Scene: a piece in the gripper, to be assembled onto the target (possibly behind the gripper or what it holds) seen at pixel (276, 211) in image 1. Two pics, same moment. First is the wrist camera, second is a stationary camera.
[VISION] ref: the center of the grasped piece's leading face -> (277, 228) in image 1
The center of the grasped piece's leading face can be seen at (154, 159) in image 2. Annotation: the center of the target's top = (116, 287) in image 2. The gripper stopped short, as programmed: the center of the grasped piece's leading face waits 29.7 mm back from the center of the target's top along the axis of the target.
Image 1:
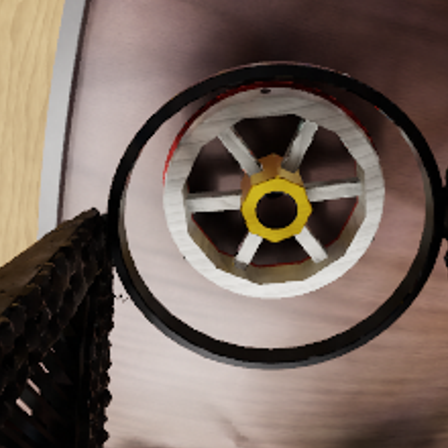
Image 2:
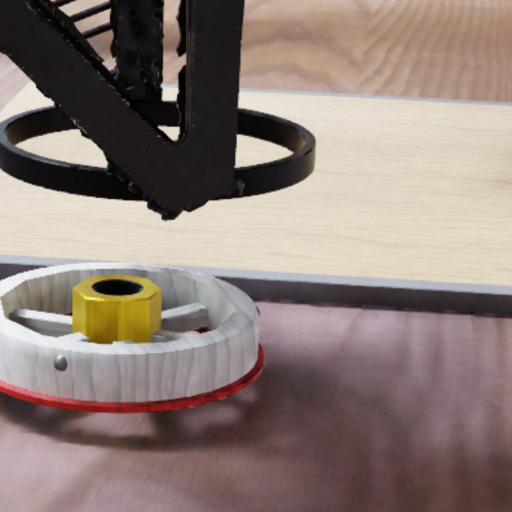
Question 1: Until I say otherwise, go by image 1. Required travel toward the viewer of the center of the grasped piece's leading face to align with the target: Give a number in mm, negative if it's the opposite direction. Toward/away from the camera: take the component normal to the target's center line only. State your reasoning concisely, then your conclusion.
Image 1: leading end at (277, 228), target at (276, 211)
Image 2: leading end at (154, 159), target at (116, 287)
Let g be the gap along the axis, d the offset away from image 1's camera, and s the offset to the right in image 1
s ≈ -0.5 mm
In image 1 it looks 3.7 mm out along the axis: 0.38 g + 0.92 d = 3.7
In image 2 it looks 28.9 mm out along the axis: 0.95 g - 0.07 d - 0.31 s = 28.9
Solving: g = 29.7 mm, d = -8.2 mm
=> -8.2
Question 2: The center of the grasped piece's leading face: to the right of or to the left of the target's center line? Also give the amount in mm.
0.5 mm left
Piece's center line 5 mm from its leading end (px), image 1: (279, 238)
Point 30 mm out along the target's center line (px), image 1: (285, 261)
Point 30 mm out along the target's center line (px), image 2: (118, 160)
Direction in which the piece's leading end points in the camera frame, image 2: [-0.03, 0.93, 0.36]
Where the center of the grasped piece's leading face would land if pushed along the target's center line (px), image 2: (151, 285)
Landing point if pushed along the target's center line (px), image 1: (270, 184)
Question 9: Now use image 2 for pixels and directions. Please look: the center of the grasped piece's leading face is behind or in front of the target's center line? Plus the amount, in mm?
2.4 mm behind
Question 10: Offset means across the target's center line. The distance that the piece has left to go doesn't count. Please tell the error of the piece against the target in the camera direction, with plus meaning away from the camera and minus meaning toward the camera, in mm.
+2.4 mm
